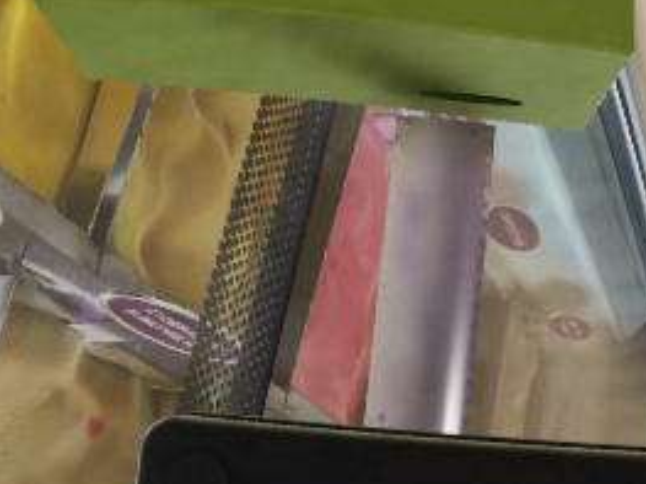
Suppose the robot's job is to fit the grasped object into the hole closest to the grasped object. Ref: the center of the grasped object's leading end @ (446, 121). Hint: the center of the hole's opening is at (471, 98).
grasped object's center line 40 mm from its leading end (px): (422, 365)
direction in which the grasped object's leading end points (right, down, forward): [0.10, -0.99, 0.10]
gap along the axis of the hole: 3.1 mm
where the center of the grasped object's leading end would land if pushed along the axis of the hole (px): (447, 103)
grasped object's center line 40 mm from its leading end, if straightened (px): (421, 363)
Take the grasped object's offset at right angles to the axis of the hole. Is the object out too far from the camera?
Yes
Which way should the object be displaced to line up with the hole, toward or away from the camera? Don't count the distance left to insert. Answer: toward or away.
toward
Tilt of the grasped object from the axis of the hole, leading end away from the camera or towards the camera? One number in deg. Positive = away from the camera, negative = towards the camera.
-5.1
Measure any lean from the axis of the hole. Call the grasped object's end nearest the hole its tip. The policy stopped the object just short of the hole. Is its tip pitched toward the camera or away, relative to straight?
Its tip is pitched toward the camera.
